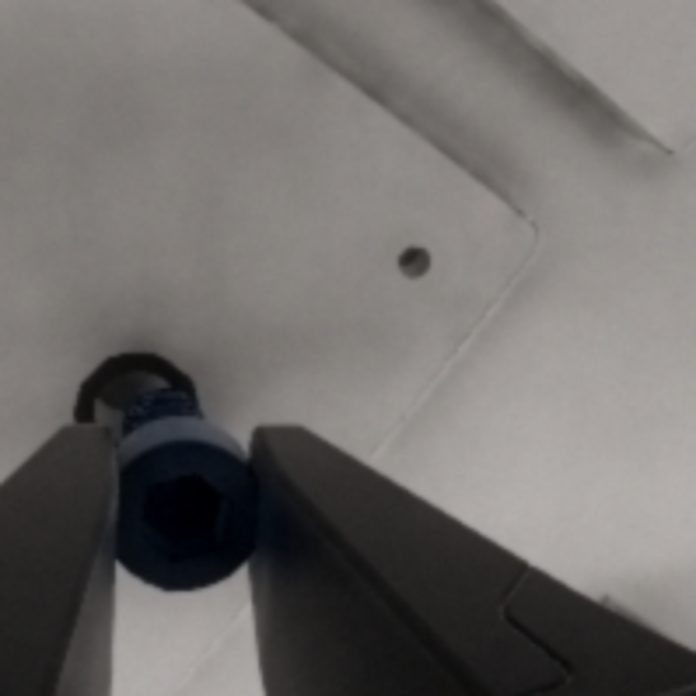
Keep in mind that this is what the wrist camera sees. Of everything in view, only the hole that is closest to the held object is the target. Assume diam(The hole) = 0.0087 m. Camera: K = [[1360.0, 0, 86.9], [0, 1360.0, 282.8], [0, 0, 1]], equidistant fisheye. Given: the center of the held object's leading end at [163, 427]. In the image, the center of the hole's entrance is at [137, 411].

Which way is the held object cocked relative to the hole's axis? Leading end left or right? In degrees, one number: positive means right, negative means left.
0
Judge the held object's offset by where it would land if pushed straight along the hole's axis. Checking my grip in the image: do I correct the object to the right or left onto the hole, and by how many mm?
Left, 2.2 mm
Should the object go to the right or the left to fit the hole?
It should go to the left.
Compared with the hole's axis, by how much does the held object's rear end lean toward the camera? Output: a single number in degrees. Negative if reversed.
10
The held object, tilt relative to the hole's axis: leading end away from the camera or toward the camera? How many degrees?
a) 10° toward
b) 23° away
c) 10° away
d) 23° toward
c
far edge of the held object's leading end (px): [171, 466]
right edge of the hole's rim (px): [179, 402]
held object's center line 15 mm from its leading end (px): [172, 470]
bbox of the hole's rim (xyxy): [94, 371, 179, 450]
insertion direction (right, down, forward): [-0.05, -0.32, 0.95]
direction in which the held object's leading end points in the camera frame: [0.00, -0.15, 0.99]
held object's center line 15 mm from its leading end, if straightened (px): [180, 496]
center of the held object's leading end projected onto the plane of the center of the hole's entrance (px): [158, 407]
